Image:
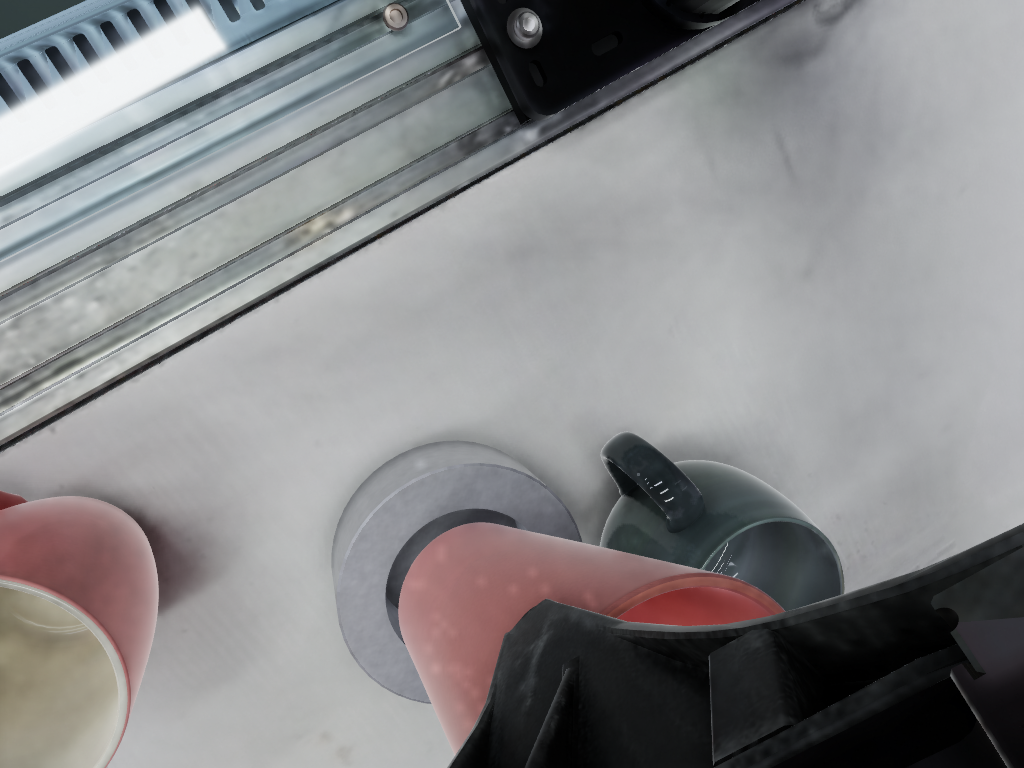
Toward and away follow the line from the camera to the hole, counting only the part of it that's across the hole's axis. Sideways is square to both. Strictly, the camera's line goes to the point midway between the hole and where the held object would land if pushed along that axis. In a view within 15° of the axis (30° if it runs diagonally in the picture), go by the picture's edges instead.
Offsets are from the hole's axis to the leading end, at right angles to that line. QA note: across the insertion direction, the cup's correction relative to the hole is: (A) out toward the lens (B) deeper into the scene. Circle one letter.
B
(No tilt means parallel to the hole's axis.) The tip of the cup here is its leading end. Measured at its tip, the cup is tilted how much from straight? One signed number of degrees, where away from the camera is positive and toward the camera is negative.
+4°
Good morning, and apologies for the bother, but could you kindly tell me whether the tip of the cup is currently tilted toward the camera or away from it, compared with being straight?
Away
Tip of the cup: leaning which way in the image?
Left
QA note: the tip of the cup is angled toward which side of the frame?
Left
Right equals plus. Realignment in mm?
0.7 mm
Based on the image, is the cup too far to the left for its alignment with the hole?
Yes
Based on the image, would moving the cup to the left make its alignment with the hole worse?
Yes
